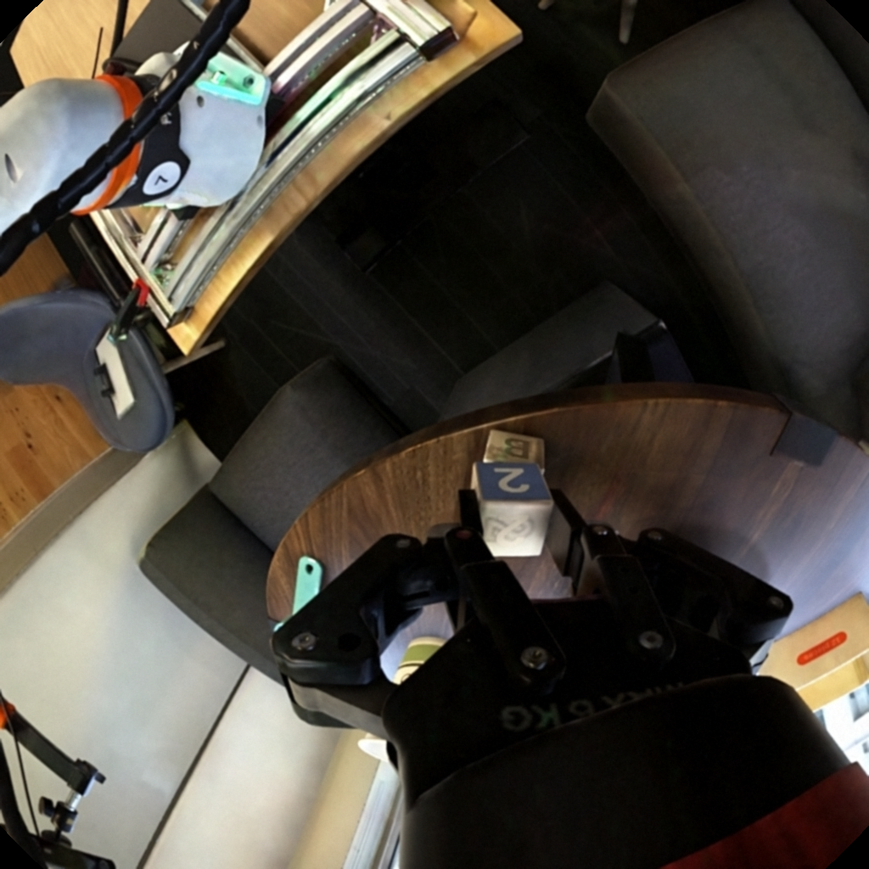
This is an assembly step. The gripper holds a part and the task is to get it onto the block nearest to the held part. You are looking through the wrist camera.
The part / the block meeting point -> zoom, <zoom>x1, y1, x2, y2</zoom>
<zoom>390, 370, 580, 560</zoom>
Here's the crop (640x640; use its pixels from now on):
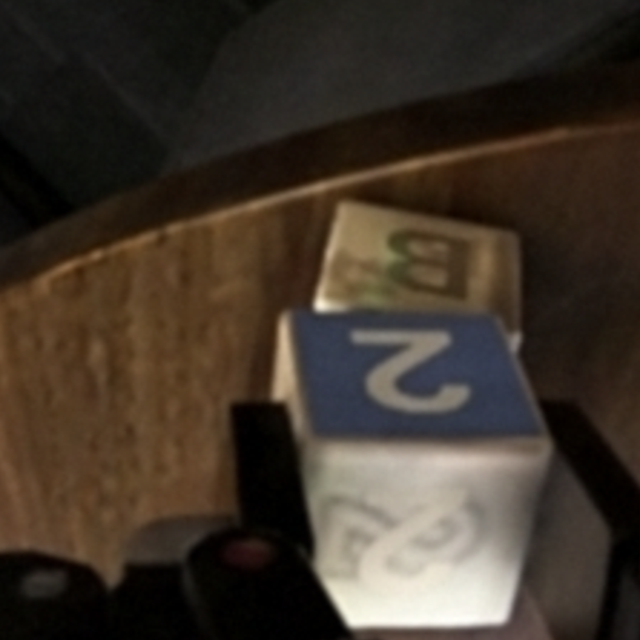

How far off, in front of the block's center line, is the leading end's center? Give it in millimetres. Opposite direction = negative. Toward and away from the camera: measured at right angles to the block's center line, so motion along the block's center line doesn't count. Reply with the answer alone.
9

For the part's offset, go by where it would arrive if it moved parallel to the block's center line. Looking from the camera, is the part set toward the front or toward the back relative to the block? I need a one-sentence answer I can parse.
It is set toward the front.

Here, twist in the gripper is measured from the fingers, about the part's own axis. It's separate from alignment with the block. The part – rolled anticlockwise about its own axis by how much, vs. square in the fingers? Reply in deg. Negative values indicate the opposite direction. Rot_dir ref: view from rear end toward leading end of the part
-1

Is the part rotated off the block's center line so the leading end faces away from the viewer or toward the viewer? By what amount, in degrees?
Away, 3°

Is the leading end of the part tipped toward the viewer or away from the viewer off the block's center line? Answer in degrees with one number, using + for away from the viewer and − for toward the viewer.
3

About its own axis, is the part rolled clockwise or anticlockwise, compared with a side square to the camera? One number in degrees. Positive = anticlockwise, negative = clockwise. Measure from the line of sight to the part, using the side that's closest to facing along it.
-19

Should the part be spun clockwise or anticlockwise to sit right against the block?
clockwise

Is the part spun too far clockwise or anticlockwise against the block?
anticlockwise

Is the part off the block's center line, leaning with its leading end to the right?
No

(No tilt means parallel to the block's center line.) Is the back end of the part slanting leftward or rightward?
It slants rightward.

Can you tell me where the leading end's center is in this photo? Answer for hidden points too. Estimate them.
[378, 400]

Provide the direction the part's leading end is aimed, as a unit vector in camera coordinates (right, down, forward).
[0.00, -0.46, 0.89]

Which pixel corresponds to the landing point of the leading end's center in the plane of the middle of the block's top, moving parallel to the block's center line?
[386, 344]

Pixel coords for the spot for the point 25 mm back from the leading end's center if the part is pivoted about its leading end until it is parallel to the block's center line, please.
[359, 524]
